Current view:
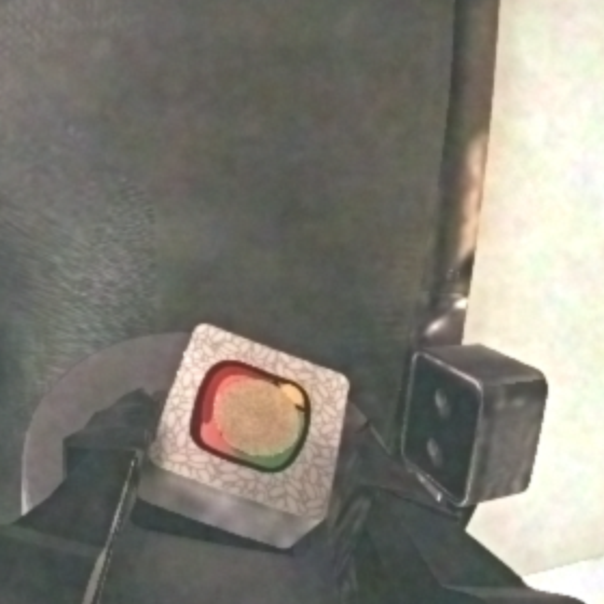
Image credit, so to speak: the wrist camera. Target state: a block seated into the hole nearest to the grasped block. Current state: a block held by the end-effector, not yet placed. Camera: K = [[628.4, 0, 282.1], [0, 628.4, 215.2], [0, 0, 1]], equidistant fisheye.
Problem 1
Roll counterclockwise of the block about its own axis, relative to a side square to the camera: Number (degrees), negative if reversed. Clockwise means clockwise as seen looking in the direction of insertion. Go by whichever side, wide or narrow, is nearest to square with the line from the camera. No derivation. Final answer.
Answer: 13
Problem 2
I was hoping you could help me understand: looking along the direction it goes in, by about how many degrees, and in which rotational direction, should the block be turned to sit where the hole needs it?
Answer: 9° counterclockwise
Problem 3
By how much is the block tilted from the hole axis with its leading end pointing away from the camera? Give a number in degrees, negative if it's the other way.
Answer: 11
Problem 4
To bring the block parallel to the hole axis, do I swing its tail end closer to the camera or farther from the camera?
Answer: Farther
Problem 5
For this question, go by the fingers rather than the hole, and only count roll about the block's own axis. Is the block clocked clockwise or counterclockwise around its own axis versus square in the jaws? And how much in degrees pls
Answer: 8° clockwise
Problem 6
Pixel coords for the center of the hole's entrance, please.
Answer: (225, 470)
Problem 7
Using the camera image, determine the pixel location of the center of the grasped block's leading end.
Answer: (232, 456)
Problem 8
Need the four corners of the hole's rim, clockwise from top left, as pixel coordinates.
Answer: (152, 387), (306, 422), (310, 558), (125, 525)
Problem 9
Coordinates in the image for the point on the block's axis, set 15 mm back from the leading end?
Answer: (249, 429)
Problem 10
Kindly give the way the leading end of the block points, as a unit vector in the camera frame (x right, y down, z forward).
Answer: [-0.30, 0.70, 0.65]
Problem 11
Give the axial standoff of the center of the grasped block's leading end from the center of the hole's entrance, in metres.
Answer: 0.0056
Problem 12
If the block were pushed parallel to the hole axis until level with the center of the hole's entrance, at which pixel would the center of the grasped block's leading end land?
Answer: (226, 469)
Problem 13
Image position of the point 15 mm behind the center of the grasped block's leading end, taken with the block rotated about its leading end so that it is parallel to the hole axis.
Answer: (250, 418)
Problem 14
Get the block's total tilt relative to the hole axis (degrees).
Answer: 11
